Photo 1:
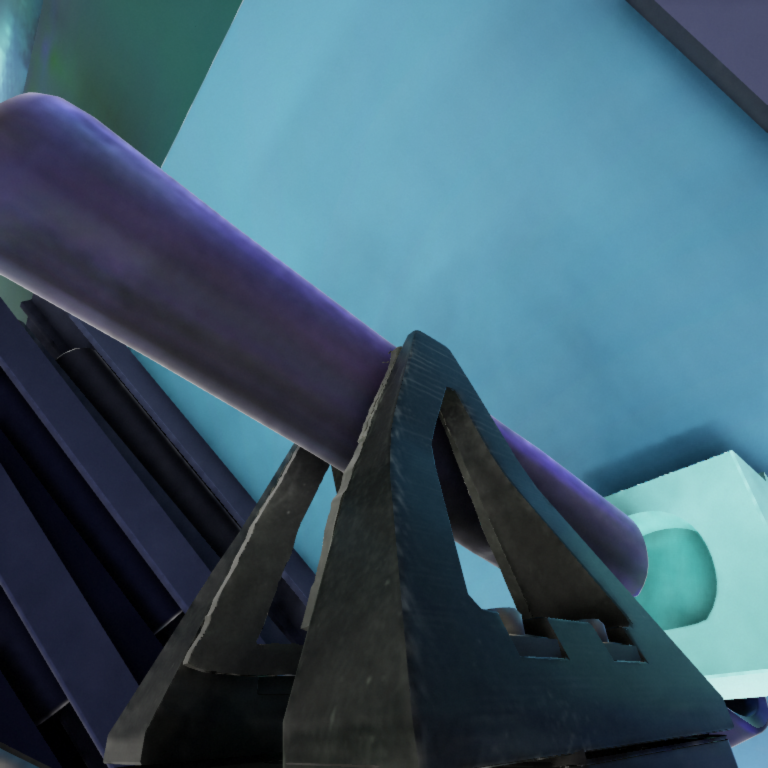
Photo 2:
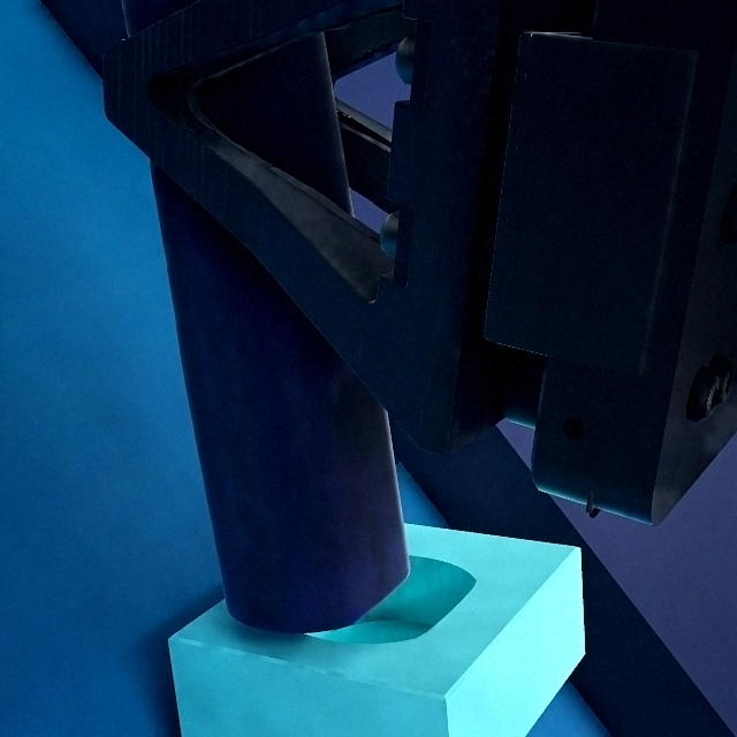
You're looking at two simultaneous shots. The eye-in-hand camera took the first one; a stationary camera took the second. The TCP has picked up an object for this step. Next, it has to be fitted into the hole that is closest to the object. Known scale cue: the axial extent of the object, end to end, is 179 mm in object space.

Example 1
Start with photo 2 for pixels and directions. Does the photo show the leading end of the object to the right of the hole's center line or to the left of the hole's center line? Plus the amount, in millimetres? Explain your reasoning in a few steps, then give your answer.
Leading end at [320, 594], hole at [377, 595]
Gap along the axis ≈ 4.7 mm
Pushed straight in, it lands at [323, 618]
Its miss has a component of 56.6 px left
Scale that way ≈ 5.37 px/mm
Offset = 56.6 / 5.37 = 10.5 mm
Answer: left, 10.5 mm

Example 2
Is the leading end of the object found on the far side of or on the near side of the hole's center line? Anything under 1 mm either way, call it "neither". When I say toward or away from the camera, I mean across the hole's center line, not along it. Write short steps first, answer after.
Photo 2: leading end at [320, 594], hole at [377, 595]
Photo 1: leading end at [597, 561], hole at [646, 572]
Let g be the gap along the axis, d the offset away from photo 2's camera, and s the offset to the right in photo 2
s ≈ -10.6 mm
In photo 2 it looks 1.1 mm out along the axis: 0.9 g + 0.43 d + 0.01 s = 1.1
In photo 1 it looks 4.6 mm across the axis (down is positive): -0.98 d + 0.22 s = 4.6
Solving: g = 4.7 mm, d = -7.1 mm
Answer: near side

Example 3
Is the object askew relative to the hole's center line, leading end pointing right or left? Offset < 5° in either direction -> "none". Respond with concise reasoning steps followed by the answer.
Leading end at [320, 594]
50 mm back along its center line: [276, 327]
If it were straight, that would be at [292, 327]
The difference has a component of 16.5 px left
At about 5.82 px/mm, that's 16.5 / 5.82 = 2.8 mm
Its back end leans asin(2.8 / 50) = 3° that way, so its leading end points right
Answer: none
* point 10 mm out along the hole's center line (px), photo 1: [627, 561]
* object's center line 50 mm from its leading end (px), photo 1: [490, 490]
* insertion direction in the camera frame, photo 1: [0.76, 0.48, 0.43]
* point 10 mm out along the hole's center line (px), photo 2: [373, 546]
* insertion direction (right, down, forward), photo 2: [0.09, 0.97, 0.25]
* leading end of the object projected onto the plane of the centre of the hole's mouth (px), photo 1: [606, 566]
